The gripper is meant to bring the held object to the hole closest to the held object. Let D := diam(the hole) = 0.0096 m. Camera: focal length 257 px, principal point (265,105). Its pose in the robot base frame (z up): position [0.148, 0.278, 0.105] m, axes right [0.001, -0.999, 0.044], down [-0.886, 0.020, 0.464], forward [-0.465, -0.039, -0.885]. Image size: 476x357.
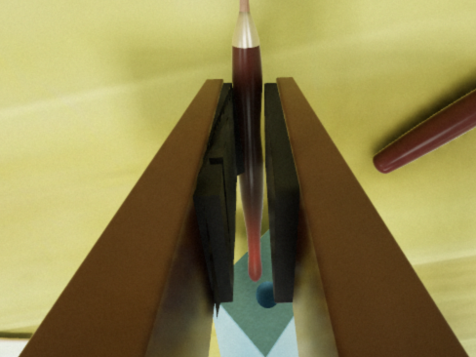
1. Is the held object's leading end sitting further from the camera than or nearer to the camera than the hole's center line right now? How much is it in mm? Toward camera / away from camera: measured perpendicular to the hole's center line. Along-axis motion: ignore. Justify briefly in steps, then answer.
Leading end at (255,281), hole at (267,294)
Gap along the axis ≈ 2.2 mm
Pushed straight in, it lands at (255,284)
Its miss has a component of 10.2 px further from the camera
Scale that way ≈ 2.71 px/mm
Offset = 10.2 / 2.71 = 3.8 mm
=> further, 3.8 mm
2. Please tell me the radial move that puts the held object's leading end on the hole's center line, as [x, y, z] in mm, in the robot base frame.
[0.0, -4.8, 3.8]
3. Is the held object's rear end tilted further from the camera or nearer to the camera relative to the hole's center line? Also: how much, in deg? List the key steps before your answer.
If it were straight, the held object would be seen about 28° from end-on
It's seen about 27° from end-on
Its rear end leans 28 - 27 = 1° nearer to the camera, so its leading end points further from the camera
=> nearer, 1°
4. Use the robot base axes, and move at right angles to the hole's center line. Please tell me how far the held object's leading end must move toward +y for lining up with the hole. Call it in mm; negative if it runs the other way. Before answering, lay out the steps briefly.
Move to the right ≈ 4.8 mm, along [0.00, -1.00, 0.01]
Move further from the camera ≈ -3.8 mm, along [0.00, -0.01, -1.00]
y: 4.8 × -1.0 + -3.8 × -0.01 = -4.8 mm
=> -4.8
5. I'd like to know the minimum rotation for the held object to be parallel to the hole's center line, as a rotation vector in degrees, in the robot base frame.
[0, 1, 0]
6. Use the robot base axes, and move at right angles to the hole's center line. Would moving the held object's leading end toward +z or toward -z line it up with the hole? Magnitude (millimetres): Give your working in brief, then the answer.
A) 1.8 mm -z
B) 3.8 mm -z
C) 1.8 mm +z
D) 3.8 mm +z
Move to the right ≈ 4.8 mm, along [0.00, -1.00, 0.01]
Move further from the camera ≈ -3.8 mm, along [0.00, -0.01, -1.00]
z: 4.8 × 0.01 + -3.8 × -1.0 = 3.8 mm
=> D
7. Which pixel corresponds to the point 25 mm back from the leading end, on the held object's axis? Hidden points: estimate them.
(253,243)
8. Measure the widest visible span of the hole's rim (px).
27 px
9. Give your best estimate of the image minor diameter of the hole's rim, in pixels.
24 px
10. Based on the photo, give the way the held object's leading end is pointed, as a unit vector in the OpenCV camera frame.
[0.01, 0.88, 0.48]
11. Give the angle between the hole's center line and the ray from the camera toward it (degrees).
26°
